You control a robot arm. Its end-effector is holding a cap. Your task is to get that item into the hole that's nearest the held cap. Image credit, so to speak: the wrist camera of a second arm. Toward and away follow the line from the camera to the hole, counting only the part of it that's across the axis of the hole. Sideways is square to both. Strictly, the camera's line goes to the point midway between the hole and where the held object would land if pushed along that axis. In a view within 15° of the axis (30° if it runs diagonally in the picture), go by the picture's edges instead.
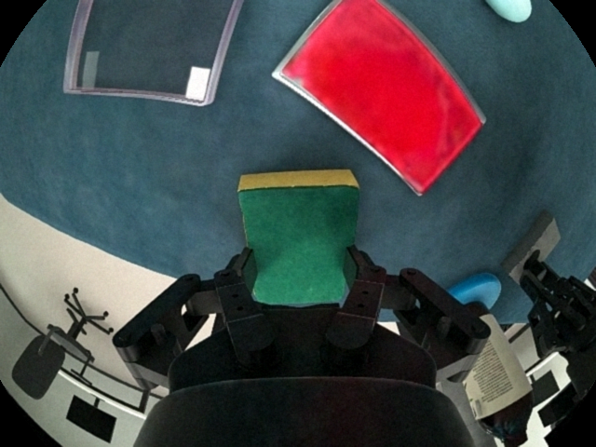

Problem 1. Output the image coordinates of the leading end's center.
(530,268)
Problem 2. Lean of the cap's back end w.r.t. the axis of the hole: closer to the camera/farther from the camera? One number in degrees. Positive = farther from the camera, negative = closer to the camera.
+0.9
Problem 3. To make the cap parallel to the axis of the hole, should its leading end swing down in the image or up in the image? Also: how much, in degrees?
Up, 1.9°
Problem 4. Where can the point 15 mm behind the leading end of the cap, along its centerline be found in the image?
(537,276)
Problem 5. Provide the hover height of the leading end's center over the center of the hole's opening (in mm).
1.5 mm
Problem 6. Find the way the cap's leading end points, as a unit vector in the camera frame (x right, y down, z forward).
[-0.04, -0.52, 0.85]
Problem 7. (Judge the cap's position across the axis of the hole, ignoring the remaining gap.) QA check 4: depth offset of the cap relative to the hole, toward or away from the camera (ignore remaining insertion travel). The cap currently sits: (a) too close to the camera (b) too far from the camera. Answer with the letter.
b
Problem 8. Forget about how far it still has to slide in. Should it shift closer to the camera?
Yes
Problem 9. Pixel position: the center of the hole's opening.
(531,260)
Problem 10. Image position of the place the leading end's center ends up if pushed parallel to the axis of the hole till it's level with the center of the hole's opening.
(529,268)
